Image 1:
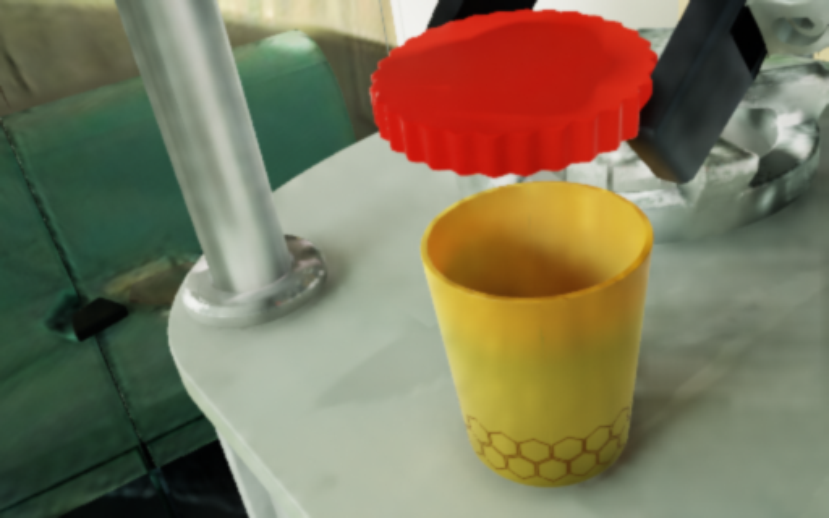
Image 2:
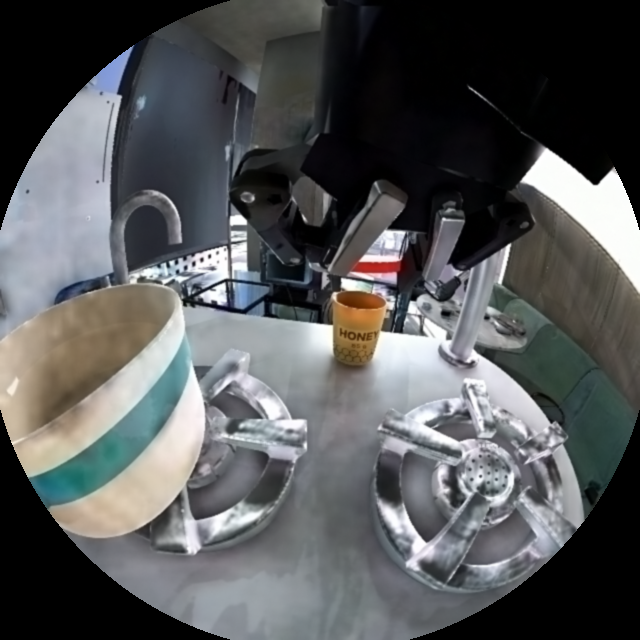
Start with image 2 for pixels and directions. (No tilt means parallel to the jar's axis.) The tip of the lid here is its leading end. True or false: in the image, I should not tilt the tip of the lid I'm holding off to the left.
False

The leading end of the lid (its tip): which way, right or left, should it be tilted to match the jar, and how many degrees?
Left, 5.7°

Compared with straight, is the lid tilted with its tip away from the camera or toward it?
It's tilted with its tip toward the camera.

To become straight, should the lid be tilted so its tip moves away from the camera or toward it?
It should be tilted so its tip moves away from the camera.

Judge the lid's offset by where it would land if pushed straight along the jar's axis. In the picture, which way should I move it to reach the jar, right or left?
left

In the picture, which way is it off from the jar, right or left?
right
